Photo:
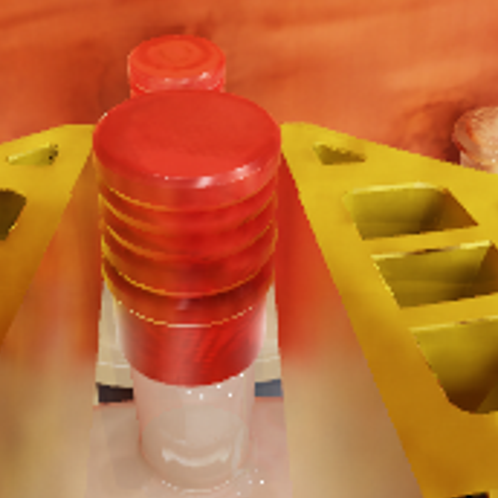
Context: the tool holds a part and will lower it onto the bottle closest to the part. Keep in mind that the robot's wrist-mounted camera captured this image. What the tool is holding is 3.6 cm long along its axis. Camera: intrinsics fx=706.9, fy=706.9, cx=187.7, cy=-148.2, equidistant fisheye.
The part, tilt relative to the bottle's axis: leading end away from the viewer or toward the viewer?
Toward

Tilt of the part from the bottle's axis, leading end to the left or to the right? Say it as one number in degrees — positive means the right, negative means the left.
-1

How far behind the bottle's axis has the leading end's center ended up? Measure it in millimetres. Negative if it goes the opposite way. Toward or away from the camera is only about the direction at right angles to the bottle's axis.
0

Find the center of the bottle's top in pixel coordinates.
x=192, y=344

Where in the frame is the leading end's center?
x=190, y=336

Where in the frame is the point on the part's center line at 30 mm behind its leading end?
x=187, y=172

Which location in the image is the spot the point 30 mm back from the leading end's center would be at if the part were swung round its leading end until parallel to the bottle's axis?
x=185, y=183

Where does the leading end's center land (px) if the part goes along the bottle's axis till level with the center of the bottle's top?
x=191, y=342
